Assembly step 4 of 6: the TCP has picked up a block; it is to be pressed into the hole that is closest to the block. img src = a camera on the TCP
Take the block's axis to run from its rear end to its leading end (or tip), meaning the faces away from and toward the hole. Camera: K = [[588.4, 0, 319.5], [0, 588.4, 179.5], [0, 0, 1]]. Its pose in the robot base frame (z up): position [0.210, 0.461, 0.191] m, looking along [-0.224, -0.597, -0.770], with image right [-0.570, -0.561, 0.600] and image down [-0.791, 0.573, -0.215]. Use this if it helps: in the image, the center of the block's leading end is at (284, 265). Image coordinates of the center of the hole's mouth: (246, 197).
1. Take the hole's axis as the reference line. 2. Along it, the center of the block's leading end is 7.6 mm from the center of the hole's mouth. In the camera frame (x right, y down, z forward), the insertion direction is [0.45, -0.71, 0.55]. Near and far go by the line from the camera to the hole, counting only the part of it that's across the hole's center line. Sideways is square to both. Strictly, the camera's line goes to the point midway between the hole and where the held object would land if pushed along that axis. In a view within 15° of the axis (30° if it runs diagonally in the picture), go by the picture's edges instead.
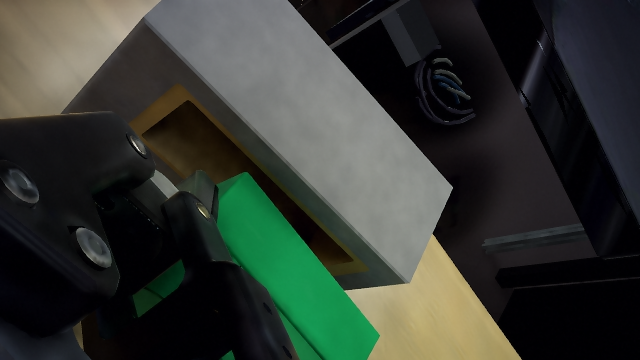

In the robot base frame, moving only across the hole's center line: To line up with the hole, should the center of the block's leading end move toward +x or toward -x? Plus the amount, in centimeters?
+x, 2.14 cm
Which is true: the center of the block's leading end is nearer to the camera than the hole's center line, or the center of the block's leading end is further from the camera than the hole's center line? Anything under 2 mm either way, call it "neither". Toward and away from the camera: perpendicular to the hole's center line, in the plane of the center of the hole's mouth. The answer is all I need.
further
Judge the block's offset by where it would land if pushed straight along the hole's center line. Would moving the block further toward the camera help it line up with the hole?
Yes
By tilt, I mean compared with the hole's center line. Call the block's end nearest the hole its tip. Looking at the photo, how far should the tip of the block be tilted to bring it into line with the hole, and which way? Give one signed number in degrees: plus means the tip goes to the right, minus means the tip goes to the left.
-5°
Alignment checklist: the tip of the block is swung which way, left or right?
right
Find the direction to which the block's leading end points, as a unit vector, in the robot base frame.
[0.06, -1.00, -0.06]
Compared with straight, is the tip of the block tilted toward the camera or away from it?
The tip is tilted 6° away from the camera.
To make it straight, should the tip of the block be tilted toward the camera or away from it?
The tip should be tilted 6° toward the camera.
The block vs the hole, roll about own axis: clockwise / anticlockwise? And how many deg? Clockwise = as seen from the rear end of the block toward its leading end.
clockwise, 1 degree
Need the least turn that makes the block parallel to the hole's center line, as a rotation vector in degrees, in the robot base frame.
[-4, -1, 7]
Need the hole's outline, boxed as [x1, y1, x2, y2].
[140, 99, 355, 272]
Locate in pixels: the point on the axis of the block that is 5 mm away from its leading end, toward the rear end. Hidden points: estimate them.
(274, 277)
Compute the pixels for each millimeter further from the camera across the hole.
1.6
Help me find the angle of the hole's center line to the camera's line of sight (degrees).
62 degrees
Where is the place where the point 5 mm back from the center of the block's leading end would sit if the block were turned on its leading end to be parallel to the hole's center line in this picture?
(275, 278)
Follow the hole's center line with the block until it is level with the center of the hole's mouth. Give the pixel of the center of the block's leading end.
(296, 245)
